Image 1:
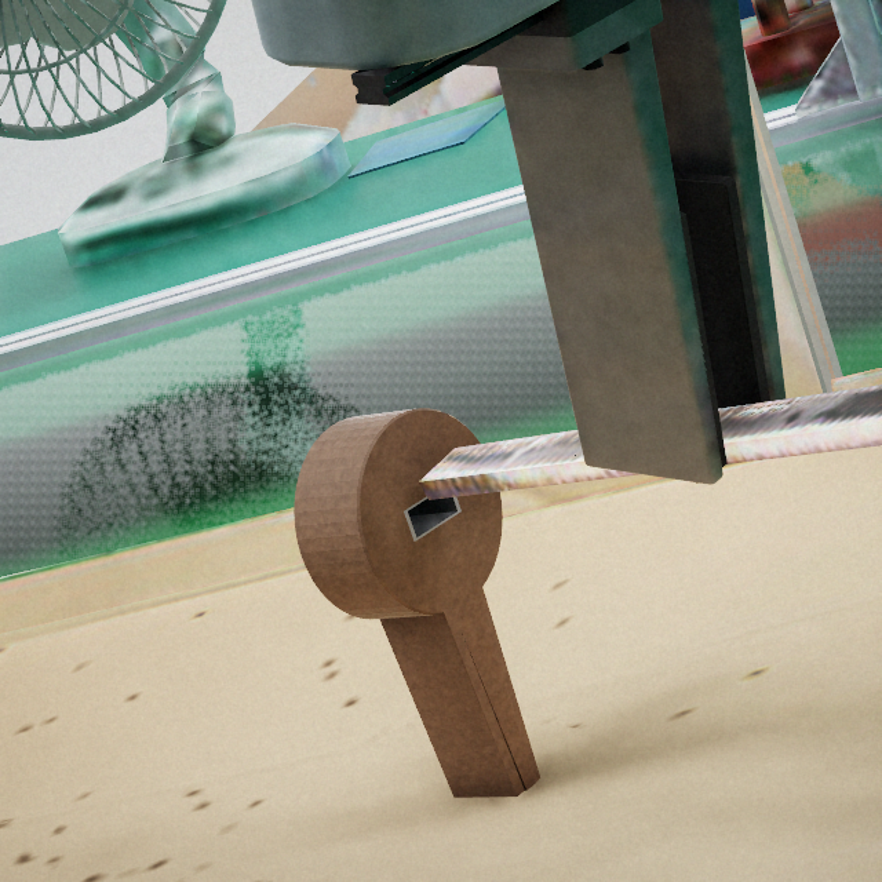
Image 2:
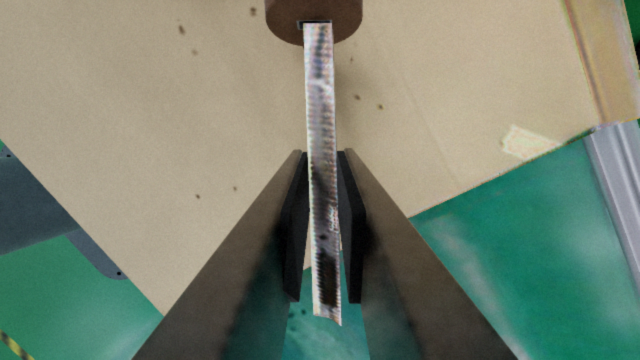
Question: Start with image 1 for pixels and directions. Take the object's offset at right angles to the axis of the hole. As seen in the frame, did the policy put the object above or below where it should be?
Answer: Above

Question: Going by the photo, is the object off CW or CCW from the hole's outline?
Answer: It's off 12° CCW.

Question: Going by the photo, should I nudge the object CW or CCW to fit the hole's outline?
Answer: Nudge it 12° CW.

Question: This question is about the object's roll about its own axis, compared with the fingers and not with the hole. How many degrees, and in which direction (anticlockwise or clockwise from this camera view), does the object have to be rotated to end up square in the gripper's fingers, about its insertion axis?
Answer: 10°, clockwise

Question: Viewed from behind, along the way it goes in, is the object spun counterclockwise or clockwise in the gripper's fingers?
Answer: counterclockwise

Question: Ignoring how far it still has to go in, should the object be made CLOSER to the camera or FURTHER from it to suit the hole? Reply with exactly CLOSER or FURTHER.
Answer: FURTHER
